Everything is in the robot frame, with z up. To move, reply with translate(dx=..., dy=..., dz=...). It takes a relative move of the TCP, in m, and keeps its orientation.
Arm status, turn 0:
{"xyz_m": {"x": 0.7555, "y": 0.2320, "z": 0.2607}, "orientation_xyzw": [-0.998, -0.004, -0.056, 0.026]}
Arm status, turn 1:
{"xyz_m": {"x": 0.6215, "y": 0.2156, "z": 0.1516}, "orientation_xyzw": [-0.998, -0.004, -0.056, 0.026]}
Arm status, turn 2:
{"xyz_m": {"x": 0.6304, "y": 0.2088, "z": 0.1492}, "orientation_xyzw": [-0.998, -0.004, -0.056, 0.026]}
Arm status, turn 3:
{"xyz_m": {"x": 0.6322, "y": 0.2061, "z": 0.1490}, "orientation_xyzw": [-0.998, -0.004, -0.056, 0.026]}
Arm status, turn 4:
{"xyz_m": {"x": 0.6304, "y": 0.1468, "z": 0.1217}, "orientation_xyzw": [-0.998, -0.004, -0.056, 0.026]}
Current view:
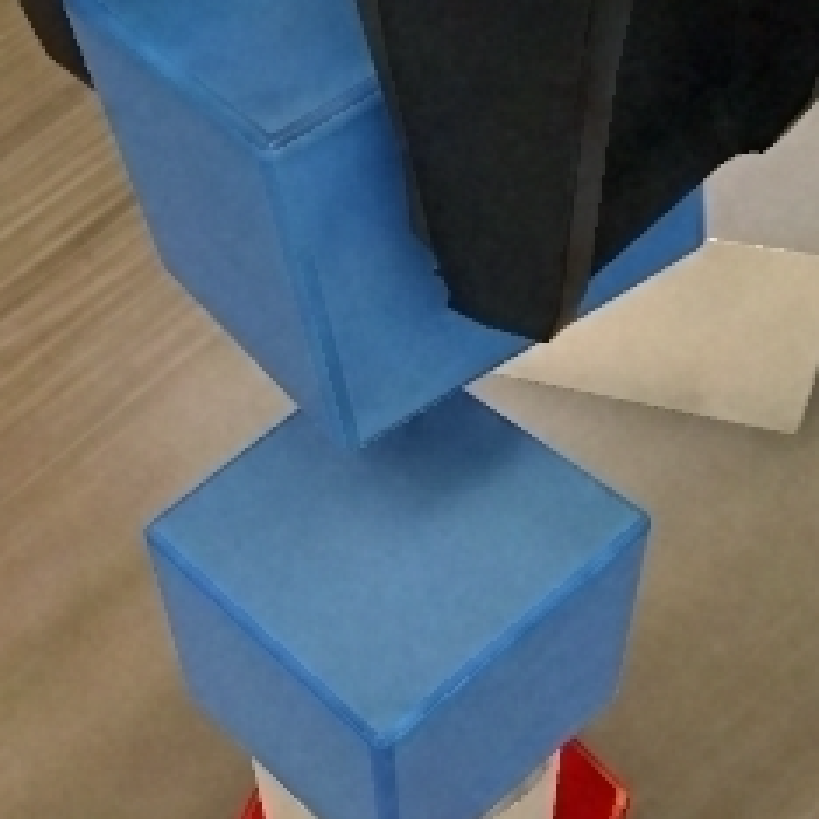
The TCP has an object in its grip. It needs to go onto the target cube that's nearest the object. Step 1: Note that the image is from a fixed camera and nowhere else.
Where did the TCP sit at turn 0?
{"x": 0.7555, "y": 0.2320, "z": 0.2607}
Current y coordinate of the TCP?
0.1468 m
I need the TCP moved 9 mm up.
translate(dx=0.0000, dy=0.0000, dz=0.0090)
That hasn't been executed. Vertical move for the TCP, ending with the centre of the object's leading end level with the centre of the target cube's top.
translate(dx=0.0000, dy=0.0000, dz=-0.0123)
